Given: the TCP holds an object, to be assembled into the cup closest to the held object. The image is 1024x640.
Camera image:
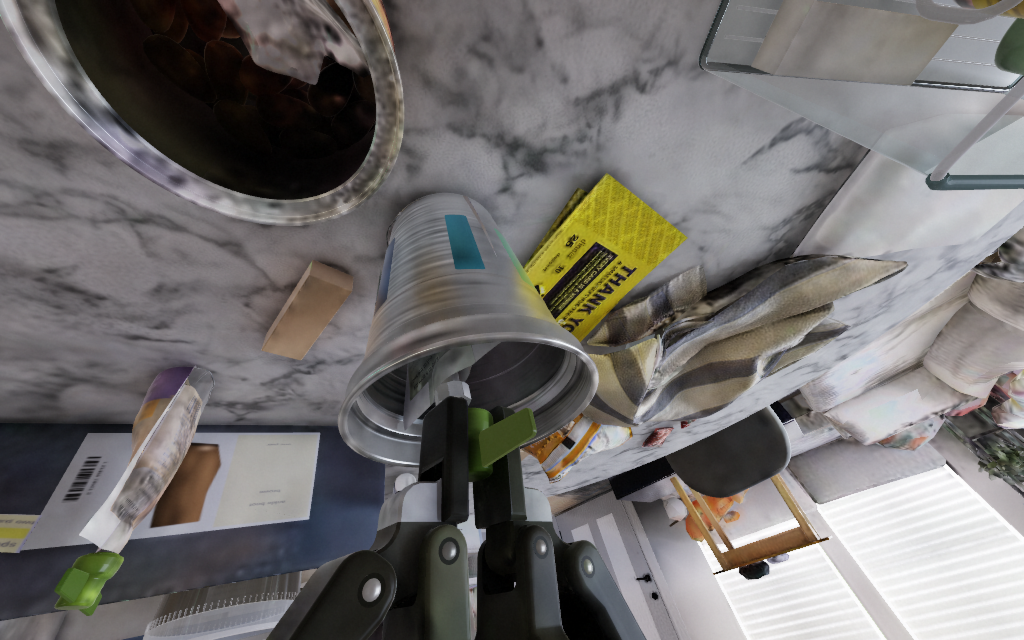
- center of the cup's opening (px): (479, 415)
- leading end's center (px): (467, 415)
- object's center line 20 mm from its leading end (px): (473, 470)
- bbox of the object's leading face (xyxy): [444, 404, 490, 425]
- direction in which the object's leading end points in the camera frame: [-0.17, -0.76, 0.63]
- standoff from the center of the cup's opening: 2 mm
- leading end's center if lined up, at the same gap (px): (480, 420)
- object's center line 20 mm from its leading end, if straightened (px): (476, 469)
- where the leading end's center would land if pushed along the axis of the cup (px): (467, 410)
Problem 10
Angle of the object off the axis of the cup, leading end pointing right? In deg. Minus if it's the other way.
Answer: +3.5
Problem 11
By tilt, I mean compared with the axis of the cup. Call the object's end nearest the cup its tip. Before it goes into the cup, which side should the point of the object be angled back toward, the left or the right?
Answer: It should be angled back toward the left.
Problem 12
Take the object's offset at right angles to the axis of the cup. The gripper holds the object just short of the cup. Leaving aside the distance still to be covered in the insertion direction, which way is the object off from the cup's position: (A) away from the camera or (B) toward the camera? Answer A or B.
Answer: B
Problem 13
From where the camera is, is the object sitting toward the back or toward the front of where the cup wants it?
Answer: front
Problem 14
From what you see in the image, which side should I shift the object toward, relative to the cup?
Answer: The right
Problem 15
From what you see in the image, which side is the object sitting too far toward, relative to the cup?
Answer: The left
